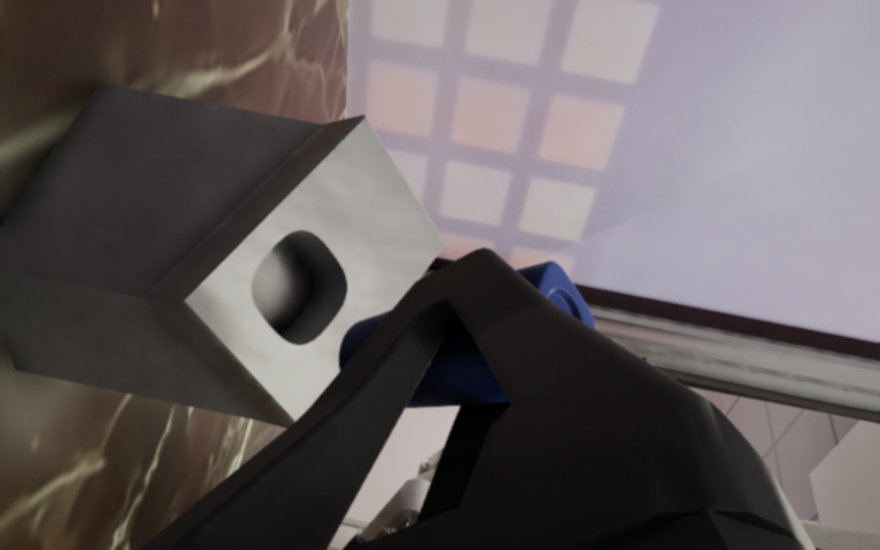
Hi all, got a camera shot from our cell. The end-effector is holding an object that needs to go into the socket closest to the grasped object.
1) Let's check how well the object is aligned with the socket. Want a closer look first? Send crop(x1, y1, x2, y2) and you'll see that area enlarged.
crop(150, 100, 600, 550)
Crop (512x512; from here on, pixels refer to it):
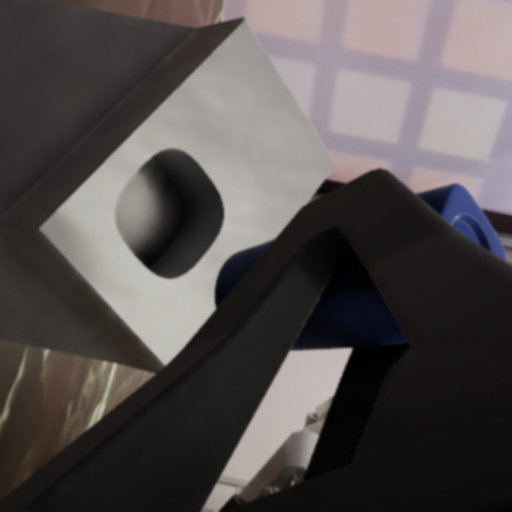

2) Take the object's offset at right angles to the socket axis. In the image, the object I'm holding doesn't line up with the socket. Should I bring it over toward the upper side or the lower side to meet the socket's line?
upper

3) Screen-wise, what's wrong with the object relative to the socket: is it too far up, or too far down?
It's too far down on the screen.

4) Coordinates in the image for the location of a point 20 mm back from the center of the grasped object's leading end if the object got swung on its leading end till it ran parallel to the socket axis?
[345, 314]

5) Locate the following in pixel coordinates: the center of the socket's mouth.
[172, 213]

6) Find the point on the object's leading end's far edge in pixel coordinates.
[286, 303]

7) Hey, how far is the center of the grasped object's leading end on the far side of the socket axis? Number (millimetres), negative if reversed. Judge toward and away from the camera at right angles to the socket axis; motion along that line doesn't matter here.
-4

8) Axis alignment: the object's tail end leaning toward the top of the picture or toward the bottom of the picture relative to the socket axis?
Up

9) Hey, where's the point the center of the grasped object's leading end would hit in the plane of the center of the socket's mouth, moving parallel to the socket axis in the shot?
[147, 285]

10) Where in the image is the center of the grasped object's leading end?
[251, 301]

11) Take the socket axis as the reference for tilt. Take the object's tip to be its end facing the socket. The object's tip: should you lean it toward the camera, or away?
away

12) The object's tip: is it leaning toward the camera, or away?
toward

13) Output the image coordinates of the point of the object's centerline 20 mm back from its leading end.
[352, 280]

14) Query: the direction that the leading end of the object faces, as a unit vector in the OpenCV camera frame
[-0.76, 0.22, 0.61]
